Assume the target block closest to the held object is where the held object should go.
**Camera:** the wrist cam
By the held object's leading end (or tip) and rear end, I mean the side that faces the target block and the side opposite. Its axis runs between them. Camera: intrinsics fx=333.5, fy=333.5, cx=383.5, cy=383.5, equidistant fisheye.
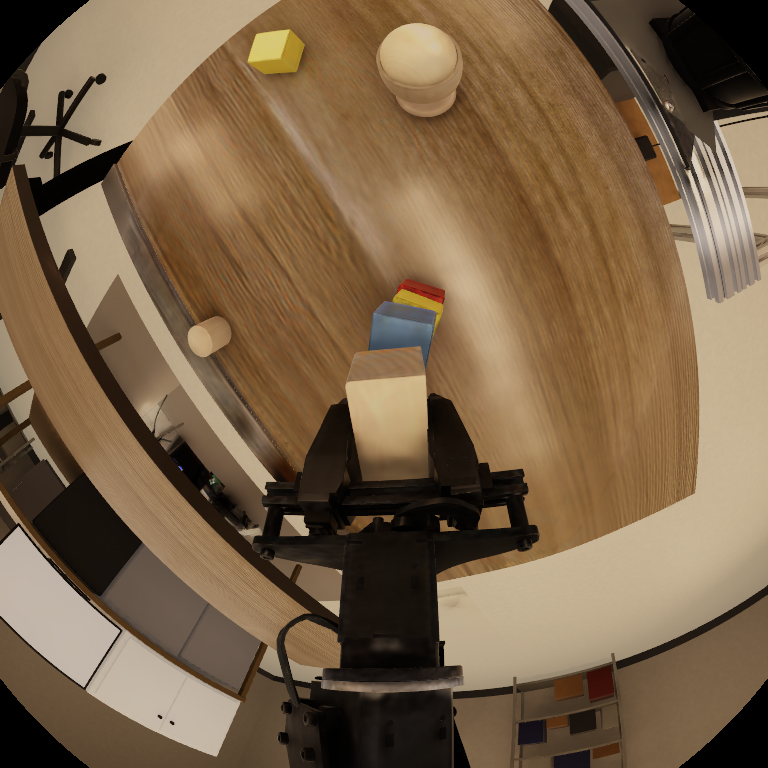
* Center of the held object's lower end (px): (393, 408)
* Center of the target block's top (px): (394, 375)
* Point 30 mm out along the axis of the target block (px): (383, 403)
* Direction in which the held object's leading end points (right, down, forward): [0.05, -0.45, 0.89]
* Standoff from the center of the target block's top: 0.0173 m
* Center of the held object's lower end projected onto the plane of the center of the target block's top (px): (398, 392)
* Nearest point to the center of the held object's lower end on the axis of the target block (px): (388, 390)
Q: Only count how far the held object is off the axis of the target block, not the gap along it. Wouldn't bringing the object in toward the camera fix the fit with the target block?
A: Yes
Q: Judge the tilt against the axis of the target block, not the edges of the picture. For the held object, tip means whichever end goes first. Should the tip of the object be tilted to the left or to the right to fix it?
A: The tip should be tilted to the right.
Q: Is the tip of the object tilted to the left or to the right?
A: The tip is tilted to the left.
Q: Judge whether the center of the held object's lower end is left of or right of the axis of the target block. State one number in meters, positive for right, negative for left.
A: 0.0049
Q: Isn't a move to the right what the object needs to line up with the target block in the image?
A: No
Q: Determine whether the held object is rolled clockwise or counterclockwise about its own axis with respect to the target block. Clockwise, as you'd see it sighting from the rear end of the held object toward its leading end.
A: Counterclockwise
